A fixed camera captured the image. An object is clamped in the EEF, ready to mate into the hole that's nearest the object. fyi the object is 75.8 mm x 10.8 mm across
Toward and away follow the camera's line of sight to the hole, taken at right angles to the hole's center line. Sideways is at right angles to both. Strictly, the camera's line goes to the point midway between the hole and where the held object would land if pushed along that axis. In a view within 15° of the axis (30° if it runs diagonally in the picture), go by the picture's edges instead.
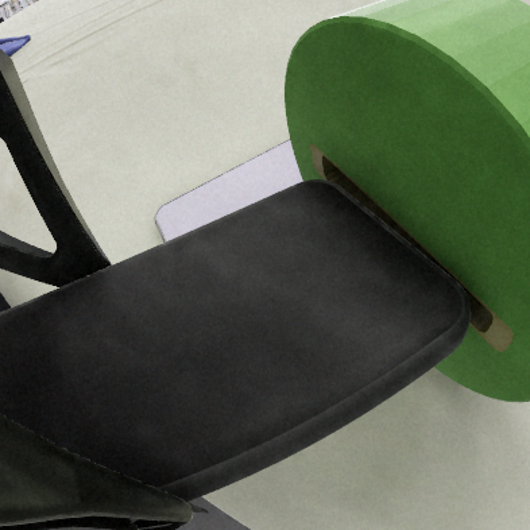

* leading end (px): [392, 237]
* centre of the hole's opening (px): [395, 235]
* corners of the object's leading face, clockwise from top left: [332, 176], [474, 291], [468, 315], [335, 200]
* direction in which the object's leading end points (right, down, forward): [0.87, -0.38, 0.31]
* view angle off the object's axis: 63 degrees
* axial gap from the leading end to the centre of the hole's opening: 1.2 mm
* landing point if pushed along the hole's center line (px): [395, 235]
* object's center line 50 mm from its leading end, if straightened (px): [240, 330]
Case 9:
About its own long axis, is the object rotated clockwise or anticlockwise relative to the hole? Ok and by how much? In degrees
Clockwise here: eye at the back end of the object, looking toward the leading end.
anticlockwise, 9 degrees
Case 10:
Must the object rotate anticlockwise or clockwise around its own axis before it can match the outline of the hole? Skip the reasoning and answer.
clockwise
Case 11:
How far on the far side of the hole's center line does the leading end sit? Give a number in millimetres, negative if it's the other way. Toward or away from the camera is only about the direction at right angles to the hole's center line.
-0.2
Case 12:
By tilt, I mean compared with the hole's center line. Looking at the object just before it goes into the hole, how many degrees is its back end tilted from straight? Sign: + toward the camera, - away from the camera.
+3°
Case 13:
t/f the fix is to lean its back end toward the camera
false
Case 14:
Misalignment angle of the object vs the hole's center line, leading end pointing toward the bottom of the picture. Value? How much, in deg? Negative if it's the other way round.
3
